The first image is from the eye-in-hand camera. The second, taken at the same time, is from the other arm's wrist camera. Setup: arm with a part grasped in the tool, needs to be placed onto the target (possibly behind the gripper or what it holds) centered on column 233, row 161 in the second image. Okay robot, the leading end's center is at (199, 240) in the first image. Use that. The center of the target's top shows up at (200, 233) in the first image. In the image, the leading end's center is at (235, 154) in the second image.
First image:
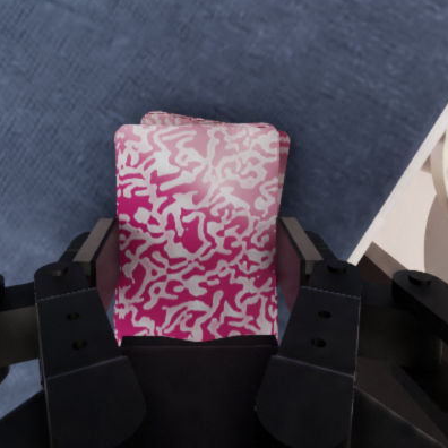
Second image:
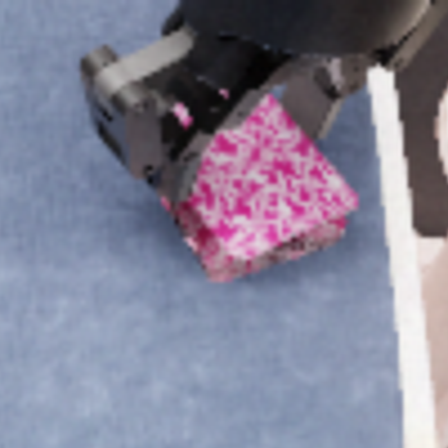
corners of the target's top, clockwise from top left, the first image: (141, 111), (292, 133), (257, 351), (111, 331)
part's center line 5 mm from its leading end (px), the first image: (200, 245)
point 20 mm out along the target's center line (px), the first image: (201, 253)
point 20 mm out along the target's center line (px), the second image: (240, 134)
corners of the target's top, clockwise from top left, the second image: (117, 103), (248, 66), (351, 226), (216, 267)
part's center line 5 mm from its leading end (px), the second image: (237, 148)
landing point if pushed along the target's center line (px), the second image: (233, 162)
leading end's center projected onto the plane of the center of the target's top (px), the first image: (199, 235)

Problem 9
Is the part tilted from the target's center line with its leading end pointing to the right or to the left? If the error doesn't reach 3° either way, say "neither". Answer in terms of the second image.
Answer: neither

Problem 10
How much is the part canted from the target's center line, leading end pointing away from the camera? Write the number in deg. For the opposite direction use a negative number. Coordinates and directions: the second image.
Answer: 0

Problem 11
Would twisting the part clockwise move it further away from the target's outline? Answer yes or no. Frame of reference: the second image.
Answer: No
